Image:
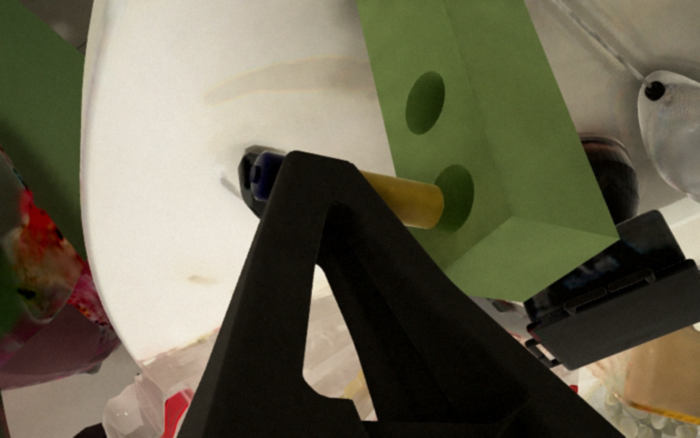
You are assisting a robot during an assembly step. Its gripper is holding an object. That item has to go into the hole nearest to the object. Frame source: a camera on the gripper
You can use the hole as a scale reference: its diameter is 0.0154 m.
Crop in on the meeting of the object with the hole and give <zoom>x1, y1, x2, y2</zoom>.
<zoom>360, 160, 530, 330</zoom>
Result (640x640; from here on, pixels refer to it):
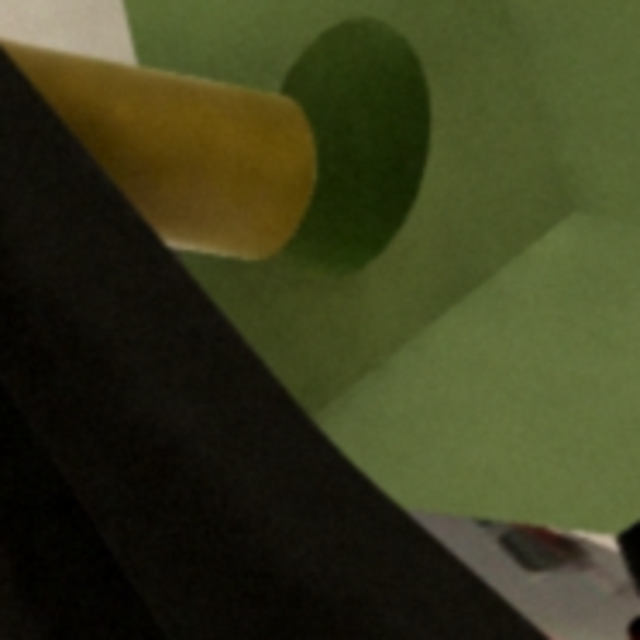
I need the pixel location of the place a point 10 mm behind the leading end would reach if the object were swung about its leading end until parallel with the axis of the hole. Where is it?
[135, 151]
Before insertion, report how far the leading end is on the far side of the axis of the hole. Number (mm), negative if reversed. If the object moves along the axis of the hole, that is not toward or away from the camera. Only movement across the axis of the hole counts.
1.8
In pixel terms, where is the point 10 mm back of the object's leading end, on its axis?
[128, 151]
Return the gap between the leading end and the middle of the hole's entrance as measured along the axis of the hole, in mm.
2.8 mm
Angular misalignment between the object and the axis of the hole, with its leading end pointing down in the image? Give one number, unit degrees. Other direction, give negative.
-0.8
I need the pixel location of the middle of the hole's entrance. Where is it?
[342, 147]
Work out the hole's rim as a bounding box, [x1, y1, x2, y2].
[260, 16, 431, 278]
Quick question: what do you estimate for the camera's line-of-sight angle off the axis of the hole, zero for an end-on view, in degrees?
52.4°
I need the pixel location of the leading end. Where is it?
[276, 179]
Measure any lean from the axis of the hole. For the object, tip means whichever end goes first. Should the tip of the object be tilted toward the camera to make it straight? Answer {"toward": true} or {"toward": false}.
{"toward": false}
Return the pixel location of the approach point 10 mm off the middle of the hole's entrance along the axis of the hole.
[203, 118]
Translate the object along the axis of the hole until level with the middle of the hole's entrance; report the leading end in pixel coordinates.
[314, 187]
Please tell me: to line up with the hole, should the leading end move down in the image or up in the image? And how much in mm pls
Up, 2.6 mm
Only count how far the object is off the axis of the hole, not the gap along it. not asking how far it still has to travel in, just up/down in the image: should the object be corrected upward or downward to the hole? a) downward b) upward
b
